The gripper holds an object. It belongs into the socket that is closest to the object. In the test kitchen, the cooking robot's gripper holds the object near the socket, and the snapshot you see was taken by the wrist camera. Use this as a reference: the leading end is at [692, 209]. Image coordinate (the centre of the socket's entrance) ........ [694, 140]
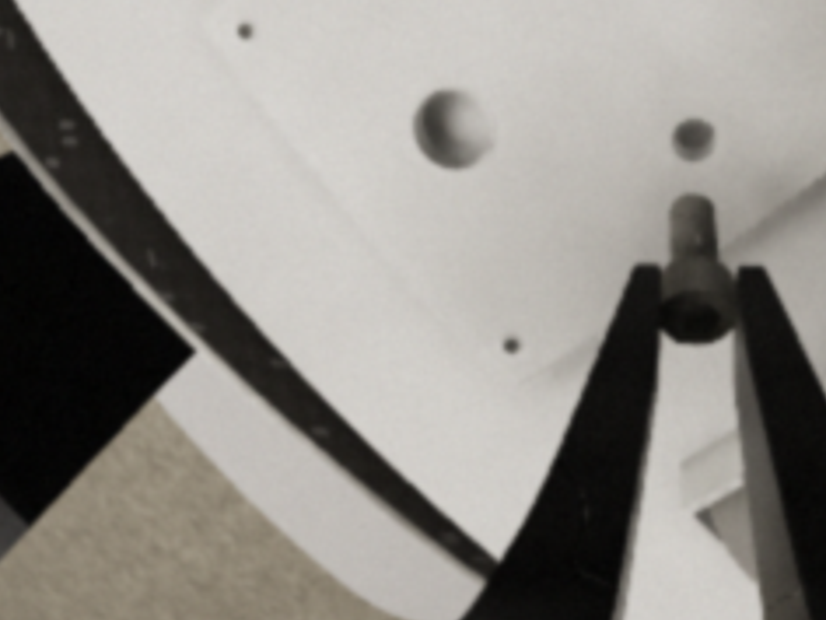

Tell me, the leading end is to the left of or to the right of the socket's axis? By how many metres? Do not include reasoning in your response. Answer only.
0.0018 m left

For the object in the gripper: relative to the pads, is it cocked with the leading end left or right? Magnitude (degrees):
0°

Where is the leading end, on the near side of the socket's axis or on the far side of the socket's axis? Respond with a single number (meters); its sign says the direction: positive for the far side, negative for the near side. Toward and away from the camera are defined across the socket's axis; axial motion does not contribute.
0.0072

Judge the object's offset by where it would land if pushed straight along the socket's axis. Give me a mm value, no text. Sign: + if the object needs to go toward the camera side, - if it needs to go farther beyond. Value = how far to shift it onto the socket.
7.2

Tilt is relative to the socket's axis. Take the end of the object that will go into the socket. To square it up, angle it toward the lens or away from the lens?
Away from the lens

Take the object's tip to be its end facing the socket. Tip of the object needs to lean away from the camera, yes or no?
Yes

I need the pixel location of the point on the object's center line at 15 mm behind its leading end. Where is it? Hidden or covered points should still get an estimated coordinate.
[694, 263]

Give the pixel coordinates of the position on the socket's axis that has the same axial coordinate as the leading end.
[698, 171]

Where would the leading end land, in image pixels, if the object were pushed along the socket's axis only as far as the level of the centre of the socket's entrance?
[689, 175]
